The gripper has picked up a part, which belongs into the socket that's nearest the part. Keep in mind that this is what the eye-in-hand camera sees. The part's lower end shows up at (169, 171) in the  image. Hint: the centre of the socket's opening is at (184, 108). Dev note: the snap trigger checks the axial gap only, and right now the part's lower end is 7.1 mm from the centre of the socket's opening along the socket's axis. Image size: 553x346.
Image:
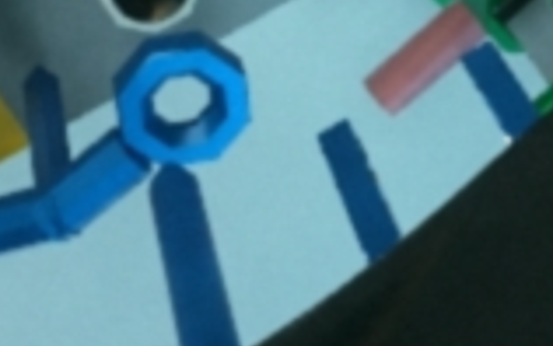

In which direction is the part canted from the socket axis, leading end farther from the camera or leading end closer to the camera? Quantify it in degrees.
0°
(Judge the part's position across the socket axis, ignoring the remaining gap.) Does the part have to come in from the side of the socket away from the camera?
Yes
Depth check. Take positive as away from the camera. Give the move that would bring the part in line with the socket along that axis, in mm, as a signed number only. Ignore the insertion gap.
-3.5
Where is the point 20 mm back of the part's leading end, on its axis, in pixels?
(192, 270)
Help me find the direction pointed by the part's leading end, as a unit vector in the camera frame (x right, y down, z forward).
[-0.15, -0.38, 0.91]
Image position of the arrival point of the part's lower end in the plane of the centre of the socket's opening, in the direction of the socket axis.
(161, 140)
